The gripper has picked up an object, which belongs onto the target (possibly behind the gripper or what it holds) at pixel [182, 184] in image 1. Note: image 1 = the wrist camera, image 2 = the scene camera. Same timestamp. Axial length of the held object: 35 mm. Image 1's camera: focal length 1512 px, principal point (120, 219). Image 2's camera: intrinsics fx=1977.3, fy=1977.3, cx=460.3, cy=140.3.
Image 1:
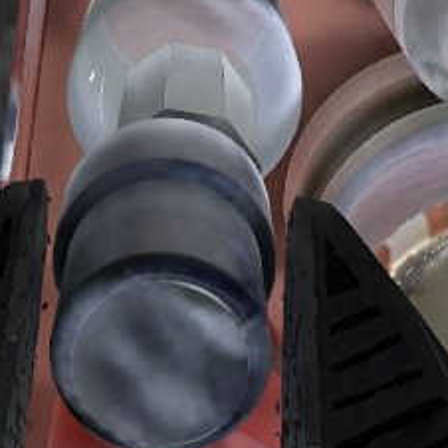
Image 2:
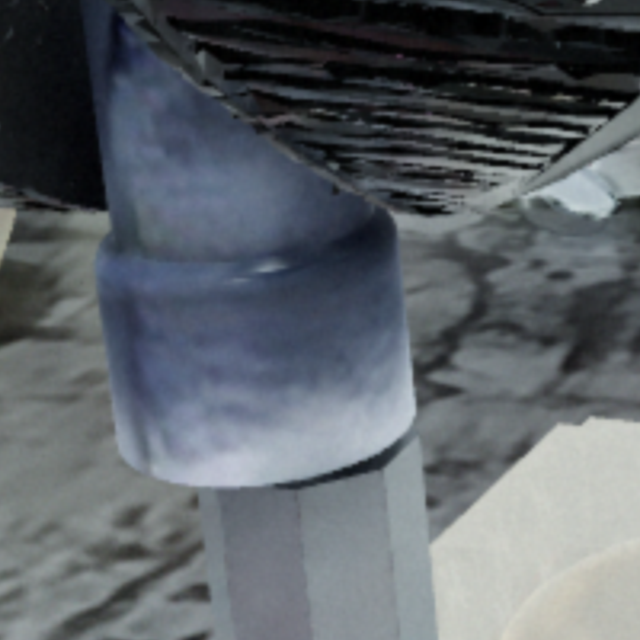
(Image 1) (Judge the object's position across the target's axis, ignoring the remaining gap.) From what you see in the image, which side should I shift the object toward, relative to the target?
The right
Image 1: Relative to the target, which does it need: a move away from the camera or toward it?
toward
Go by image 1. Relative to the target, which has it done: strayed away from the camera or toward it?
away
